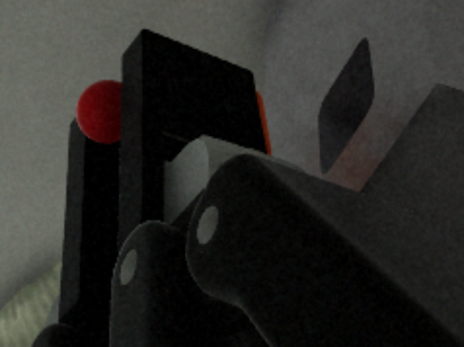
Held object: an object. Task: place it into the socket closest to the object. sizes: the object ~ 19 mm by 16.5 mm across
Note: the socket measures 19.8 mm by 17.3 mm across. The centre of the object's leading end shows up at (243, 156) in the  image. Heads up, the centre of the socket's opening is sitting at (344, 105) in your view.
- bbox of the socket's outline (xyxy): [317, 30, 376, 183]
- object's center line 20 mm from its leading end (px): (140, 121)
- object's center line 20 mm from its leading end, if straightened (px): (132, 120)
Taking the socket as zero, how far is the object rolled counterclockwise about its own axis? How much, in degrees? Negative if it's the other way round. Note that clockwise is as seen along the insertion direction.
0
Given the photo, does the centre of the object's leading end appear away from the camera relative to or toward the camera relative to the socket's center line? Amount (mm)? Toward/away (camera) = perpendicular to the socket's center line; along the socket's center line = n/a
8 mm away
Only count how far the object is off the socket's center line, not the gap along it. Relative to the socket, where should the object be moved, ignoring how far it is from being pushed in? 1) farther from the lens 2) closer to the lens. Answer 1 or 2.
2
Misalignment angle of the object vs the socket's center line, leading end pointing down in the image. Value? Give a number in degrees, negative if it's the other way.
1
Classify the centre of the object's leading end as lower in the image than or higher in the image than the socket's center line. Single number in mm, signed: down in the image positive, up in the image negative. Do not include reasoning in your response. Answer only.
13
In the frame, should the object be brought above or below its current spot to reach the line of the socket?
Above
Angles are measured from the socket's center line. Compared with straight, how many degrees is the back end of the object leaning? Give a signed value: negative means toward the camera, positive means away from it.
-14°
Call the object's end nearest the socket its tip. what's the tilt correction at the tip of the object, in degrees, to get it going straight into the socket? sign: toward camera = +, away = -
+14°
